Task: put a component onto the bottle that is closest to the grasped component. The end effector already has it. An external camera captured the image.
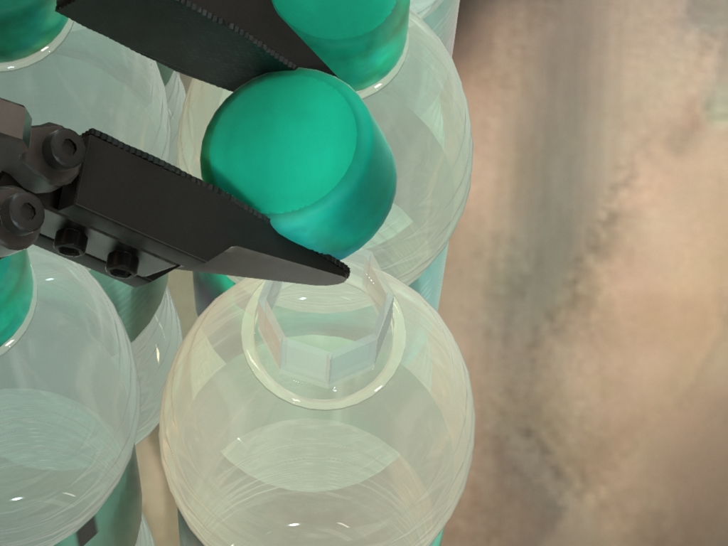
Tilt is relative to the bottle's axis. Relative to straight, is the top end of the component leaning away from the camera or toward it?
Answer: It leans 2.3 degrees toward the camera.

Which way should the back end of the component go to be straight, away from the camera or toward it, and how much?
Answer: Away from the camera, 2.3 degrees.

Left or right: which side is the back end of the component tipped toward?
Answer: Left

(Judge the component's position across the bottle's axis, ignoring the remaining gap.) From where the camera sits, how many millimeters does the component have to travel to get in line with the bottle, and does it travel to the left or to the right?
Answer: 4 mm, to the right

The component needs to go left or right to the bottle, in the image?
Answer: Right

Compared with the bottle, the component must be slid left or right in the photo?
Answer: Right

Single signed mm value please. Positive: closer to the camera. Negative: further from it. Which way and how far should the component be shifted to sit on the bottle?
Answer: 4

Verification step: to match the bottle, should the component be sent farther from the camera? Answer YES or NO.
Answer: NO

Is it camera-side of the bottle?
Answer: No.
